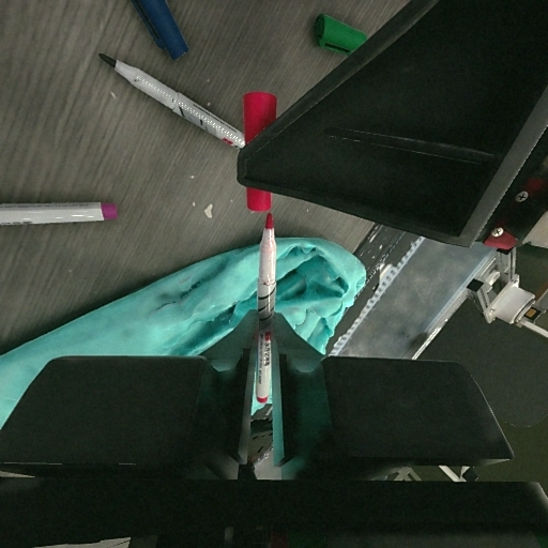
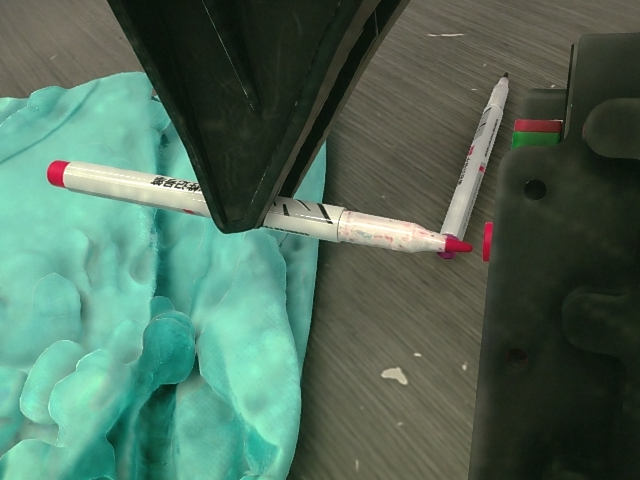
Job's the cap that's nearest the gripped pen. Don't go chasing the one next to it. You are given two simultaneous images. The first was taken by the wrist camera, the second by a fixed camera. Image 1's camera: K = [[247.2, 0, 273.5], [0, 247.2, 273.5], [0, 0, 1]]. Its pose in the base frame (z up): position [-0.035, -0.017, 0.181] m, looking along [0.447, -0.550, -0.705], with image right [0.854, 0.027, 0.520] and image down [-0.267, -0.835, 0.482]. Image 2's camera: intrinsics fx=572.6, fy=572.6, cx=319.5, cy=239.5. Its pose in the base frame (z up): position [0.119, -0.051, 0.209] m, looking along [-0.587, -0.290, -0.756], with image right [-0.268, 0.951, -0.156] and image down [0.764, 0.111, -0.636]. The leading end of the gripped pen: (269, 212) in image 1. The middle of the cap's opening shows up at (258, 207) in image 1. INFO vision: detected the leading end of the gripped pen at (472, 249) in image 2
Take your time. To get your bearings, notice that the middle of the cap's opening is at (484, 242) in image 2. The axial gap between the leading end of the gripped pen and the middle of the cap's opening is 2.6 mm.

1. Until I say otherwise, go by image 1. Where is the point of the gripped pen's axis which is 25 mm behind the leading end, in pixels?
(267, 261)
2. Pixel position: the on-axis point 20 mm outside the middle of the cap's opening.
(258, 246)
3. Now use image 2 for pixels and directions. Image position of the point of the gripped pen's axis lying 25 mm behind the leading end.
(380, 232)
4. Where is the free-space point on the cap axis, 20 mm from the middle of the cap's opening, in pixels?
(410, 235)
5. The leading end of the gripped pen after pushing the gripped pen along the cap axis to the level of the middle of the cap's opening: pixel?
(482, 249)
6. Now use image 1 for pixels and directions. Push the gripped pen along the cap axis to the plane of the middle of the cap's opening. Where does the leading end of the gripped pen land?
(269, 207)
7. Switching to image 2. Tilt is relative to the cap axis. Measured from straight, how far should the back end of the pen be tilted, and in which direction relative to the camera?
2°, away from the camera
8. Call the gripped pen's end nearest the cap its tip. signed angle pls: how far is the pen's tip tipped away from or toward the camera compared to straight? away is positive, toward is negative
+2°
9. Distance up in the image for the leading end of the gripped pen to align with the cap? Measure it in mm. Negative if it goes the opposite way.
+2.1
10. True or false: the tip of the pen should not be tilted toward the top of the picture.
False
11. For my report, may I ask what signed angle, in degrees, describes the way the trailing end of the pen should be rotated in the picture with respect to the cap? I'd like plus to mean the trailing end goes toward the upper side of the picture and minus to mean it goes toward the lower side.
-5°
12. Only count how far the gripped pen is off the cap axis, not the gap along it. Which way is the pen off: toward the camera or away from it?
Toward the camera, 4.4 mm.
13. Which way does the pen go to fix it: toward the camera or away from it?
Away from the camera, 4.4 mm.
